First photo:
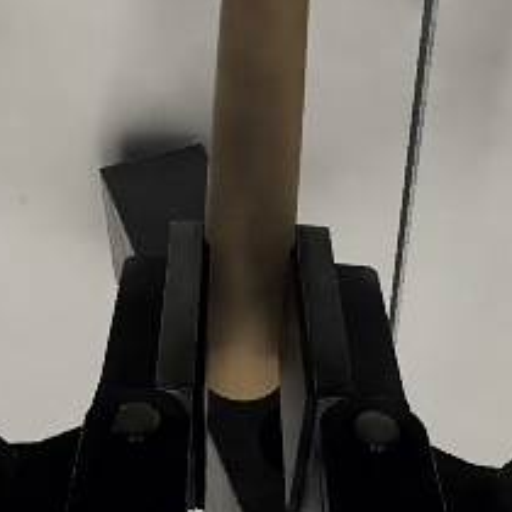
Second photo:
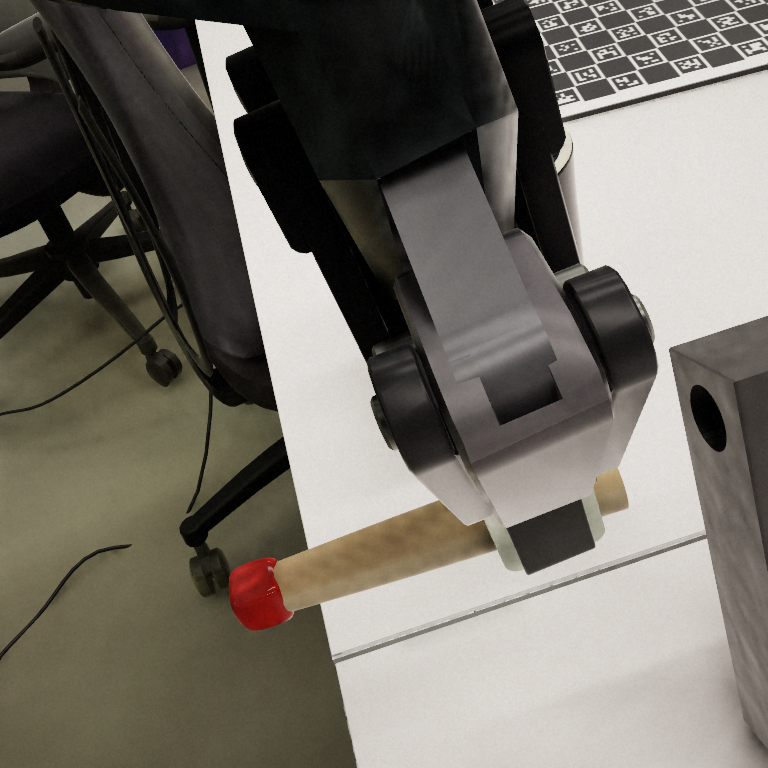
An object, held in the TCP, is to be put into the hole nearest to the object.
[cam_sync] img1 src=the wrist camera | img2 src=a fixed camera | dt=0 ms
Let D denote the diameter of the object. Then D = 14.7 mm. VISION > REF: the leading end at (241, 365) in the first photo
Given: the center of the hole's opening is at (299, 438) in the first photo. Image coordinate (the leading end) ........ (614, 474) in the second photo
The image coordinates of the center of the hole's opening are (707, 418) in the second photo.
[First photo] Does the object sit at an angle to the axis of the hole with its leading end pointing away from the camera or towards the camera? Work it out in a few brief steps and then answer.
If it were straight, the object would be seen about 38° from end-on
It's seen about 43° from end-on
Its tail end leans 43 - 38 = 5° away from the camera, so its leading end points towards the camera
Final answer: towards
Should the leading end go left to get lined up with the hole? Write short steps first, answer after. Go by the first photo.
Leading end at (241, 365), hole at (299, 438)
Gap along the axis ≈ 26.6 mm
Pushed straight in, it lands at (243, 458)
Its miss has a component of 55.8 px left
Scale that way ≈ 5.35 px/mm
Offset = 55.8 / 5.35 = 10.4 mm
Final answer: no
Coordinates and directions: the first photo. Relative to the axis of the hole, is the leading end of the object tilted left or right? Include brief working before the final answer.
Leading end at (241, 365)
50 mm back along its center line: (257, 108)
If it were straight, that would be at (233, 125)
The difference has a component of 23.0 px right
At about 7.25 px/mm, that's 23.0 / 7.25 = 3.2 mm
Its tail end leans asin(3.2 / 50) = 4° that way, so its leading end points left
Final answer: left
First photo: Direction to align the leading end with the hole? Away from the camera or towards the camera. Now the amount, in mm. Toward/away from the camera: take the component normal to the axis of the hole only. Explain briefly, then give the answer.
The first photo: leading end at (241, 365), hole at (299, 438)
The second photo: leading end at (614, 474), hole at (707, 418)
Let g be the gap along the axis, d the offset away from the first photo's camera, and s the offset to the right in the first photo
s ≈ -10.4 mm
In the first photo it looks 10.7 mm out along the axis: 0.56 g + 0.83 d + 0.04 s = 10.7
In the second photo it looks 21.1 mm out along the axis: 0.93 g + 0.27 d + 0.23 s = 21.1
Solving: g = 26.6 mm, d = -4.5 mm
Final answer: away, 4.5 mm
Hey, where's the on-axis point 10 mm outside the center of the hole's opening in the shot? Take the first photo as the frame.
(300, 405)
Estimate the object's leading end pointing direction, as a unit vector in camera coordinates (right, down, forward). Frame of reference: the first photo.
[-0.03, 0.88, 0.48]
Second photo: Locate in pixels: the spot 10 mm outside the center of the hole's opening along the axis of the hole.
(665, 432)
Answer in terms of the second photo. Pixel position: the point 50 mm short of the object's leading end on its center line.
(387, 551)
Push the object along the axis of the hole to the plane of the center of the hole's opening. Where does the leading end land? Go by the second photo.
(734, 435)
